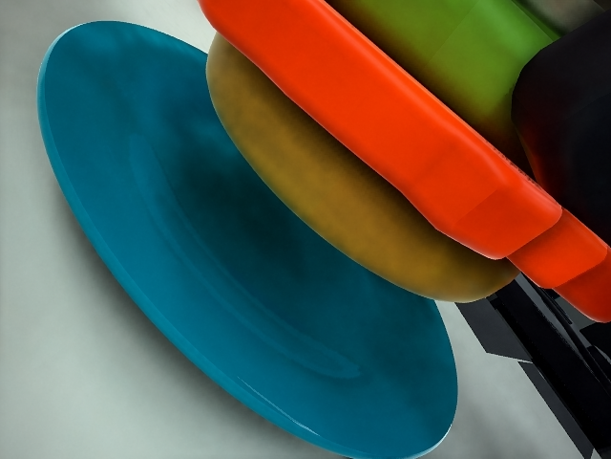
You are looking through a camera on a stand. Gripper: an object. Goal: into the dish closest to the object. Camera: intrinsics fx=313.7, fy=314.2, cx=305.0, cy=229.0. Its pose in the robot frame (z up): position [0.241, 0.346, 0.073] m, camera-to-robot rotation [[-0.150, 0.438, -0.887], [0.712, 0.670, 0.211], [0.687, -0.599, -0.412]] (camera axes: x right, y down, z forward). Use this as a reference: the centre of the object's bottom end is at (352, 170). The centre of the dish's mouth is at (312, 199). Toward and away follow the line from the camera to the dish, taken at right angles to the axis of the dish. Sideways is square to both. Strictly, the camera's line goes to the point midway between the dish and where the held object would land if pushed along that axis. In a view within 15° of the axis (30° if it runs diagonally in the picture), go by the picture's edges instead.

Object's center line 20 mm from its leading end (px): (434, 79)
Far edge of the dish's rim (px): (344, 171)
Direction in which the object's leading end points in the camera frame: [-0.58, 0.63, 0.52]
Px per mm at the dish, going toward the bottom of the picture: 4.4
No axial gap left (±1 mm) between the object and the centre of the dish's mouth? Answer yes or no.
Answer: No
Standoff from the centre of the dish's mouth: 12.4 mm
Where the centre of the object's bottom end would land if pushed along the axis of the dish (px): (308, 210)
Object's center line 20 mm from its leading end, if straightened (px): (442, 89)
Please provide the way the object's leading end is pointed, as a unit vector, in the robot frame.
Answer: [-0.10, 0.12, -0.99]
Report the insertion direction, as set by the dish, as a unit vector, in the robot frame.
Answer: [0.00, 0.00, -1.00]
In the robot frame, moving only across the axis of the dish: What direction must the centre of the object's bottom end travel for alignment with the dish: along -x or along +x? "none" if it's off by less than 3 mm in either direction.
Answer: -x
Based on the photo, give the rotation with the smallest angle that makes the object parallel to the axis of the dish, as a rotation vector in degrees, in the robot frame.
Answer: [-7, -6, 0]
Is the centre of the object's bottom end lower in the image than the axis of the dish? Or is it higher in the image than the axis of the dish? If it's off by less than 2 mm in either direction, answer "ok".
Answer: ok
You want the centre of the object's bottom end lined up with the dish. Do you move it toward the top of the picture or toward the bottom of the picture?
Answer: Up
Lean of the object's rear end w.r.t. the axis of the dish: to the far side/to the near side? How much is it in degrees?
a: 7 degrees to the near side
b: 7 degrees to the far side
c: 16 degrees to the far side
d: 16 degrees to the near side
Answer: a
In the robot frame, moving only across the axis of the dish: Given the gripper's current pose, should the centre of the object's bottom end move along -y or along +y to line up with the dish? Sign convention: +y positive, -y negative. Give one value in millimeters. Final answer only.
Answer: 0.0
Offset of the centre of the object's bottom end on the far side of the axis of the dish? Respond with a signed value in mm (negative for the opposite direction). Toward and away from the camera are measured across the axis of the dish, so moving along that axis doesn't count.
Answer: -6.3
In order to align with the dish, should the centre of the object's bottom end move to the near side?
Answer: No
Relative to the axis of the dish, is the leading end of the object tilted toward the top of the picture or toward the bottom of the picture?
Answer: Down
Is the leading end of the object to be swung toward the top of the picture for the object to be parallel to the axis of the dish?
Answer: Yes
